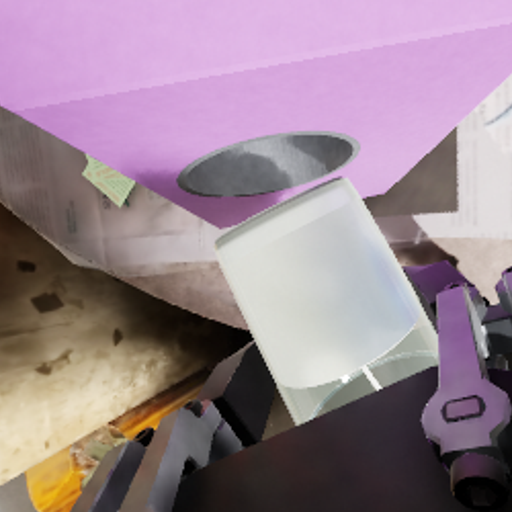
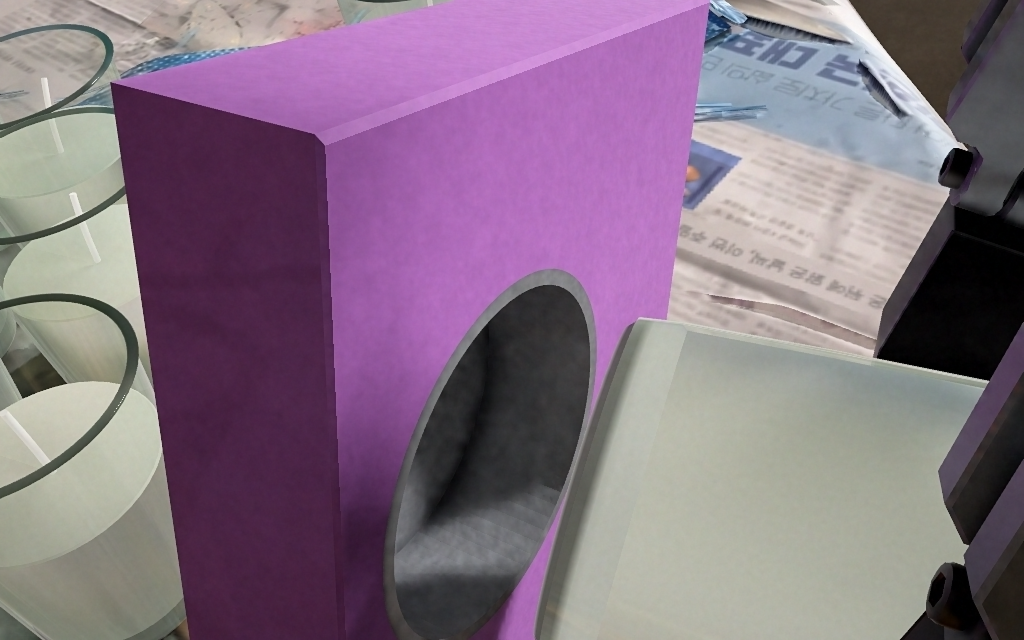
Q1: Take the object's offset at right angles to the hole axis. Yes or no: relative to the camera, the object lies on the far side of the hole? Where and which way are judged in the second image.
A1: No

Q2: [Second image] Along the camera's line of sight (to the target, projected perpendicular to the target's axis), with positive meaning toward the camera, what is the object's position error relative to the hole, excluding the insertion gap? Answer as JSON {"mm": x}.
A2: {"mm": 3.0}

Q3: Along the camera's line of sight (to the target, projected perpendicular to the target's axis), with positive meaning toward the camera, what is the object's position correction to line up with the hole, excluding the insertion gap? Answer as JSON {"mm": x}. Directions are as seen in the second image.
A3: {"mm": -3.0}

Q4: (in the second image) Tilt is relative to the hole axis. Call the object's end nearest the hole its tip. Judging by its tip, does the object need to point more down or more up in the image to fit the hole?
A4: up

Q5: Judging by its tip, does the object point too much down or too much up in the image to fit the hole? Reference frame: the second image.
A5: down

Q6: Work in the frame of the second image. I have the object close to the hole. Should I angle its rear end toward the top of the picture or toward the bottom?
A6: Bottom

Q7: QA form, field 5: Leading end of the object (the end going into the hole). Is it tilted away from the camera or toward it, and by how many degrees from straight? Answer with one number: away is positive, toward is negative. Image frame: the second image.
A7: -15°

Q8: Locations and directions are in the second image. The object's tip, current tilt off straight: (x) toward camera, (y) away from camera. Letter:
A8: x

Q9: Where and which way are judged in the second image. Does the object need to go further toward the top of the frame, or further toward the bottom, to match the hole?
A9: Further toward the bottom

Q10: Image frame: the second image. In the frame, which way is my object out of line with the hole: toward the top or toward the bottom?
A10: top

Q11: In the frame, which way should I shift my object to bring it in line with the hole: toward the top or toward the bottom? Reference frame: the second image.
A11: bottom
